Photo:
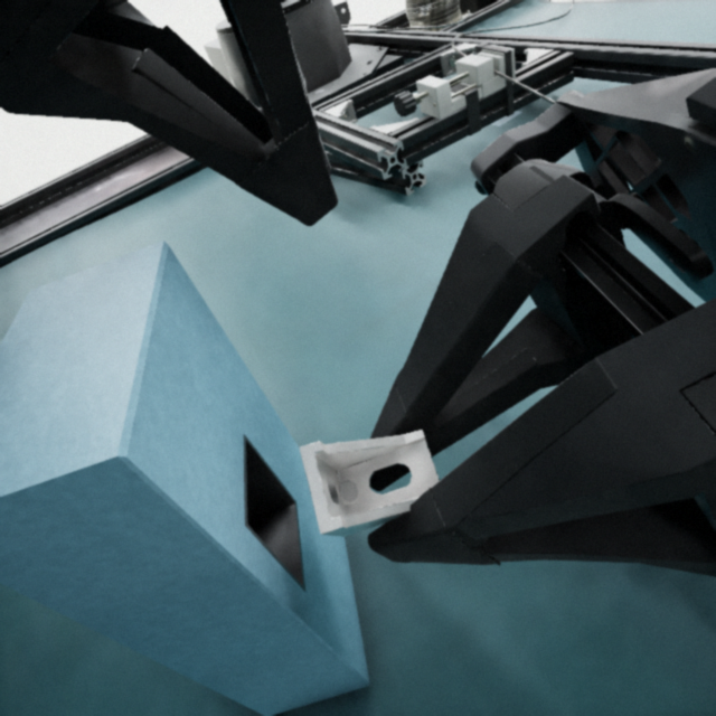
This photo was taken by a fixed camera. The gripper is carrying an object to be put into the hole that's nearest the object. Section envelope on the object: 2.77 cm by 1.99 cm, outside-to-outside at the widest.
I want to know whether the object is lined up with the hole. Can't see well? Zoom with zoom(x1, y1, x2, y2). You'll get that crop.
zoom(170, 360, 450, 640)
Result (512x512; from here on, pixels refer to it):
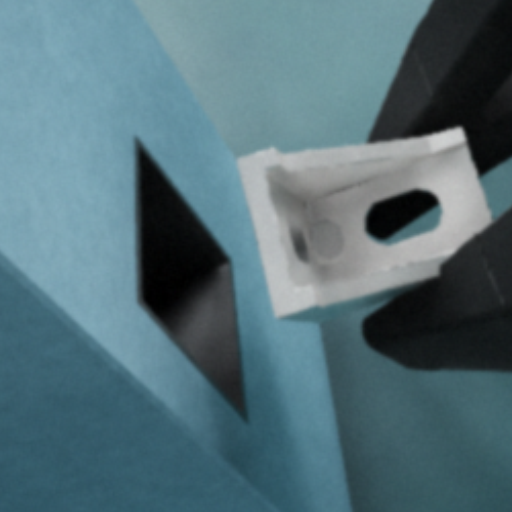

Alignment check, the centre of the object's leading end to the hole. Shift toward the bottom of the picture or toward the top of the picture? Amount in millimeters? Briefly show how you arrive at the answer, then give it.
Leading end at (279, 246), hole at (192, 279)
Gap along the axis ≈ 12.1 mm
Pushed straight in, it lands at (191, 275)
Its miss has a component of 4.5 px toward the top of the picture
Scale that way ≈ 7.97 px/mm
Offset = 4.5 / 7.97 = 0.6 mm
Answer: 0.6 mm down

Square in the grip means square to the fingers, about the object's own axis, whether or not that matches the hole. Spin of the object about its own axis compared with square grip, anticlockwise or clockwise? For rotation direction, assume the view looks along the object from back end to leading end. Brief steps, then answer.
Across its leading end, its midline runs from (259, 172) to (299, 324)
Square in the fingers, that would run from (268, 184) to (290, 316)
So it's rolled about 26° anticlockwise
Answer: anticlockwise

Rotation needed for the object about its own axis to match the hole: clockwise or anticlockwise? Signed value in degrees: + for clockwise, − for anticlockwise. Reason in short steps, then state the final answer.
Across its leading end, its midline runs from (259, 172) to (299, 324)
Matched to the hole, that would run from (268, 184) to (290, 315)
So it's rolled about 27° anticlockwise
Answer: 27

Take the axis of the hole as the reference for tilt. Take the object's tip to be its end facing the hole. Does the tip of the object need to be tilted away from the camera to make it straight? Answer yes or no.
yes

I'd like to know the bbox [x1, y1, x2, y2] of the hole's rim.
[139, 141, 244, 413]

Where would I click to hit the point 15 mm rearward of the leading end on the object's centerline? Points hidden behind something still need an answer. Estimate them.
(390, 210)

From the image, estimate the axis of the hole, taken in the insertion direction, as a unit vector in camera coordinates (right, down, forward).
[-0.94, 0.33, 0.06]
